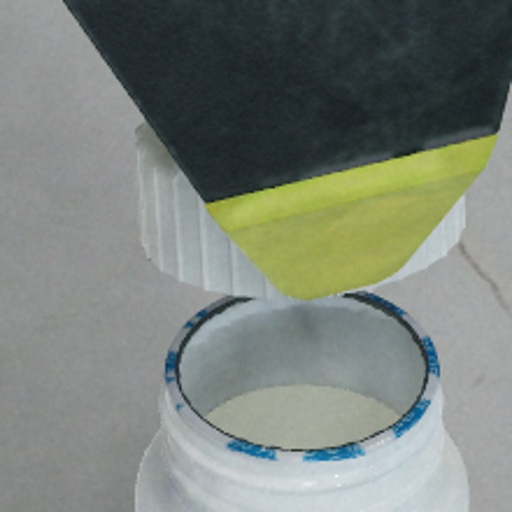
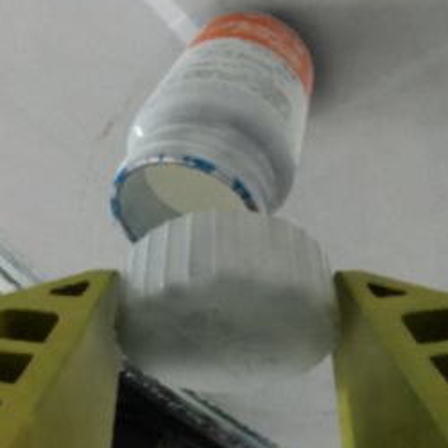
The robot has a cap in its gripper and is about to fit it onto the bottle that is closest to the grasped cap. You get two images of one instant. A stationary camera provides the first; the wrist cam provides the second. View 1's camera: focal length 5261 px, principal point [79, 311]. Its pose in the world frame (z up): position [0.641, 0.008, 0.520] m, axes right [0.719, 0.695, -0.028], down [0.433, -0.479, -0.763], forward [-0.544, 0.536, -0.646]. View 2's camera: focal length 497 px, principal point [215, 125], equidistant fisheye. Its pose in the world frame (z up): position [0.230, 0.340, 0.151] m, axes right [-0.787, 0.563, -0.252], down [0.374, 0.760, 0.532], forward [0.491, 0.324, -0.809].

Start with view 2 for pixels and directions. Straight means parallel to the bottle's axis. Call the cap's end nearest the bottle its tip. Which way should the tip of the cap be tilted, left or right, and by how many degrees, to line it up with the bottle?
Right, 14 degrees

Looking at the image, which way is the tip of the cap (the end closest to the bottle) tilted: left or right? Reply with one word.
left

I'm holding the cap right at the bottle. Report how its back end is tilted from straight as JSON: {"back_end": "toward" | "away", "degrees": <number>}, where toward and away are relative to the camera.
{"back_end": "toward", "degrees": 4}

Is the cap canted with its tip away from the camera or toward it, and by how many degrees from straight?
Tip away from the camera, 4°
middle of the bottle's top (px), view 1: [301, 366]
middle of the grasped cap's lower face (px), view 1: [302, 229]
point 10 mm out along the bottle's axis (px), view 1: [301, 307]
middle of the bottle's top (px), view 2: [183, 221]
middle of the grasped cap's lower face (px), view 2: [226, 283]
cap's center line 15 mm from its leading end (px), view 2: [228, 346]
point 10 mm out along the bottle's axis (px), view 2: [169, 254]
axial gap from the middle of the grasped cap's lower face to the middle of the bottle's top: 12.2 mm
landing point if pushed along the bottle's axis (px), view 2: [239, 241]
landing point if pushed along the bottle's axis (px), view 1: [302, 301]

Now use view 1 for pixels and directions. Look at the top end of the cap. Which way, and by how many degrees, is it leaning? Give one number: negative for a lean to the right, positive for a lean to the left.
+3°
